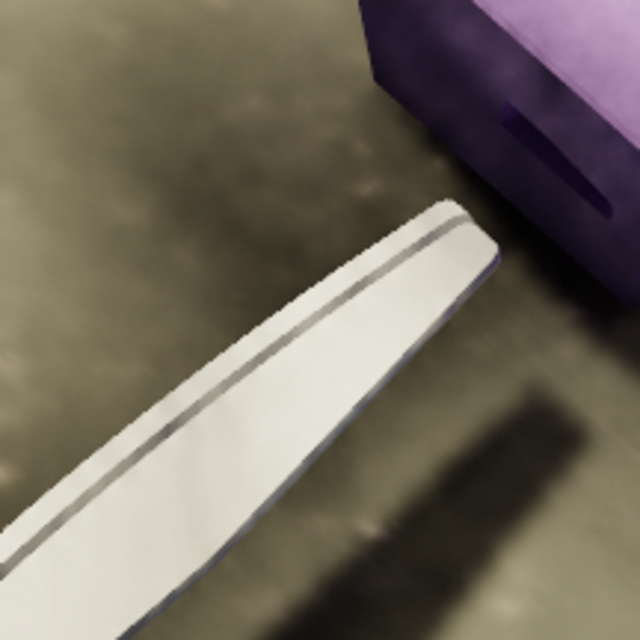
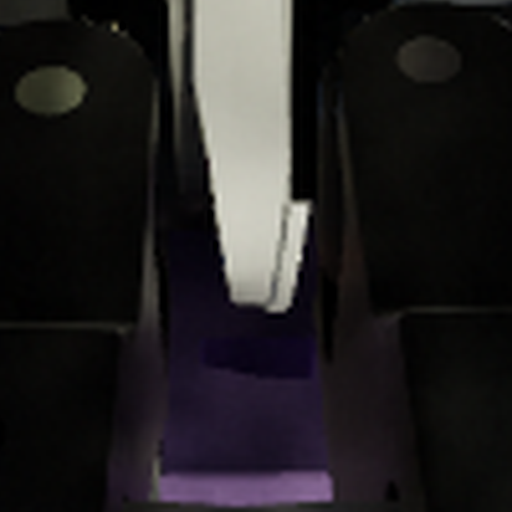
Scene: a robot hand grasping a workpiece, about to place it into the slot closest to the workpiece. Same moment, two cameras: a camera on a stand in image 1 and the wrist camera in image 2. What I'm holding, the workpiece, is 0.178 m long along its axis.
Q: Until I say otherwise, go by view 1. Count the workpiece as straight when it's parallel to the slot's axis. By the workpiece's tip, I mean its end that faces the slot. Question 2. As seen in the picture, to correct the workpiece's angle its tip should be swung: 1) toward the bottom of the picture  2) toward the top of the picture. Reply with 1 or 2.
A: 2
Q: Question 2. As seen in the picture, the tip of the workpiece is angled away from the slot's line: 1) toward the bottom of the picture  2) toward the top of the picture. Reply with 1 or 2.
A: 1
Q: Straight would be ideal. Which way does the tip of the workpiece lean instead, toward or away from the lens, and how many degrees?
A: Away from the lens, 3°
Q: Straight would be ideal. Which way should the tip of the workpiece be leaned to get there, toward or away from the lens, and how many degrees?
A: Toward the lens, 3°
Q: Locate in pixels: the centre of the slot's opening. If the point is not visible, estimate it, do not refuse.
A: x=556, y=160
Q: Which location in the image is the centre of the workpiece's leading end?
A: x=475, y=227
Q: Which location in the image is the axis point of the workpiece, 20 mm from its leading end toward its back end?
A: x=296, y=380
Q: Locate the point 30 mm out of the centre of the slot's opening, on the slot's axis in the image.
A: x=300, y=395
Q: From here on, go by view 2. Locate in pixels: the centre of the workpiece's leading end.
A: x=260, y=300
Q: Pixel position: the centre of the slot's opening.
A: x=256, y=357
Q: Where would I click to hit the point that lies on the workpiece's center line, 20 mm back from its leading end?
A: x=260, y=179
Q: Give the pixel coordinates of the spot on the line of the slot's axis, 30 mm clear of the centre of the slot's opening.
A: x=252, y=170
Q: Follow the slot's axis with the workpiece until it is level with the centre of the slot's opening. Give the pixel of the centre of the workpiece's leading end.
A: x=261, y=354
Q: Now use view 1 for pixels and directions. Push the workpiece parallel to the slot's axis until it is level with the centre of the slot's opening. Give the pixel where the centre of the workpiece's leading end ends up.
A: x=551, y=157
